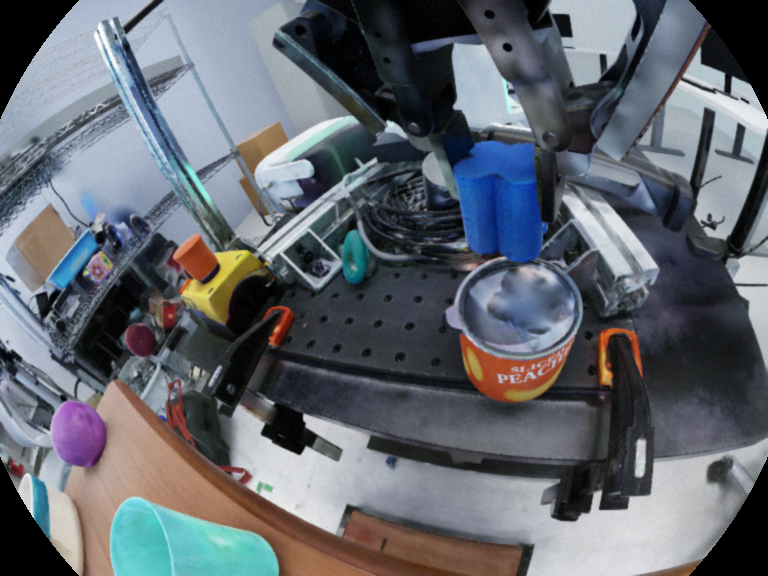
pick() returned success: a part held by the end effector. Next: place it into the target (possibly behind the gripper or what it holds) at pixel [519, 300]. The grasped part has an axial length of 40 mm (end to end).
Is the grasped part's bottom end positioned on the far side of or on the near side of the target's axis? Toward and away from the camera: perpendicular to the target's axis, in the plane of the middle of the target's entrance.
Far side

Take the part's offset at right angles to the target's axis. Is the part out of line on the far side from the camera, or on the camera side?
On the far side from the camera, 23 mm.

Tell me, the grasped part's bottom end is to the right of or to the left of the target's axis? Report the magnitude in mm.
Left, 7 mm

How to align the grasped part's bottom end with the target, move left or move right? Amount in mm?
Right, 7 mm

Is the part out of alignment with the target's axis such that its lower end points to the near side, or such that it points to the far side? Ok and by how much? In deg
Far side, 1.9°

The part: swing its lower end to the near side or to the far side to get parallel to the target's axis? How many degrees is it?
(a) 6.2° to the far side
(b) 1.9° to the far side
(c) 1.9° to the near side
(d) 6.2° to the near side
c
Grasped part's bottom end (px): [508, 232]
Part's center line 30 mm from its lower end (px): [505, 178]
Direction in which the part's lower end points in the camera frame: [0.31, 0.64, 0.70]
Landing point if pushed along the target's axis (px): [508, 266]
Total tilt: 2.0°
